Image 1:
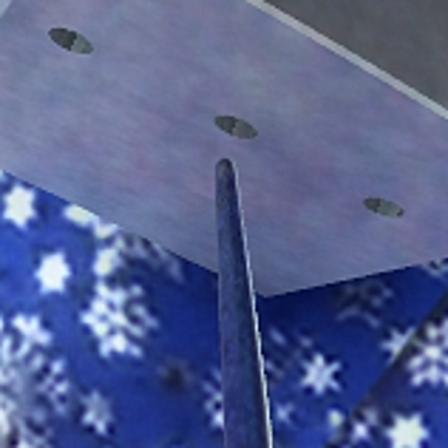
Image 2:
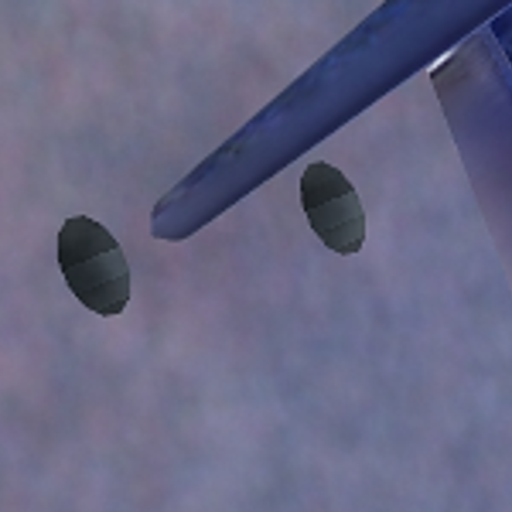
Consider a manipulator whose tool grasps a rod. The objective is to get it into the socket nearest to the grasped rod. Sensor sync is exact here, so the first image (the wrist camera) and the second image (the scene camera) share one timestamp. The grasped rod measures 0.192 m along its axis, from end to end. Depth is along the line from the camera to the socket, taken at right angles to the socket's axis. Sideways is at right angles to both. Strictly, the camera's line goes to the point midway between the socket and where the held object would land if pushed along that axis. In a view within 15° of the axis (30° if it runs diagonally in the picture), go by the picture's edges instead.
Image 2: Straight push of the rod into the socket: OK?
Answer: Not yet. Tilt the rod's rear end 14° down in the image and 20° towards the camera, pivoting on its leading end. Then guide it straight in.
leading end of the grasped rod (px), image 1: [224, 156]
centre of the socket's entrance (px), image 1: [235, 127]
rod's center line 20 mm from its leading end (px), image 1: [238, 324]
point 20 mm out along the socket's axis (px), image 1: [175, 288]
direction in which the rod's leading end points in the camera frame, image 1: [-0.05, -0.91, 0.41]
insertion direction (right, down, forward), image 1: [0.34, -0.90, 0.26]
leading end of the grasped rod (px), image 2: [151, 236]
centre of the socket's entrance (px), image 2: [94, 265]
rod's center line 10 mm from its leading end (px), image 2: [307, 111]
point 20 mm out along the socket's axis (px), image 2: [406, 129]
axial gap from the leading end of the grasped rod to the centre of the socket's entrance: 4.0 mm
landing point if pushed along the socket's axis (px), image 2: [91, 262]
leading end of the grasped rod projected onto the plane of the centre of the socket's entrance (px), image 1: [235, 126]
